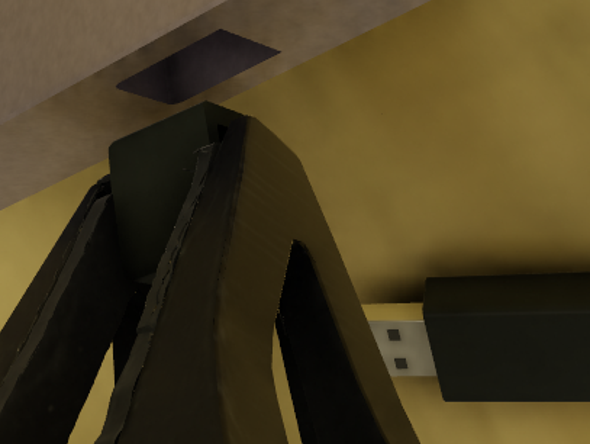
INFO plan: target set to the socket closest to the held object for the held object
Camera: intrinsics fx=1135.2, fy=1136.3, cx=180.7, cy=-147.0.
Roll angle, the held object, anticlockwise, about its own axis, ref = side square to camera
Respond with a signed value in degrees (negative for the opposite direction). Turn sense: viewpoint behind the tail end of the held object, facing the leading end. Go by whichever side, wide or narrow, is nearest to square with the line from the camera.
35
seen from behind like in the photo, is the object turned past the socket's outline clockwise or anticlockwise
clockwise
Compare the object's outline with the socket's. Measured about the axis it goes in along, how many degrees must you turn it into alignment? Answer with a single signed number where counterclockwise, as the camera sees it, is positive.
+5 degrees
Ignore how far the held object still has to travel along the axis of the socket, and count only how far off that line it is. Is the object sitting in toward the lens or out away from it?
out
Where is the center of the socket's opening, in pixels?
[195, 69]
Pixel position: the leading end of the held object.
[174, 129]
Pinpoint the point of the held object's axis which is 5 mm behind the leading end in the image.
[180, 166]
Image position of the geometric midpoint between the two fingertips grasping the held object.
[193, 179]
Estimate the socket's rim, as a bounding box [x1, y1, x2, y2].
[111, 28, 282, 105]
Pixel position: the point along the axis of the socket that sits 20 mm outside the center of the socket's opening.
[219, 232]
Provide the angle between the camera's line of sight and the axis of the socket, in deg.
66 degrees
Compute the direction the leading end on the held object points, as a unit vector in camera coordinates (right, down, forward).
[-0.15, -0.81, 0.56]
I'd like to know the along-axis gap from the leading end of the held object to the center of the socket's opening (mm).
3.3 mm
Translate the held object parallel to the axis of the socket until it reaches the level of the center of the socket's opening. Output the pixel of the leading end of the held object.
[171, 104]
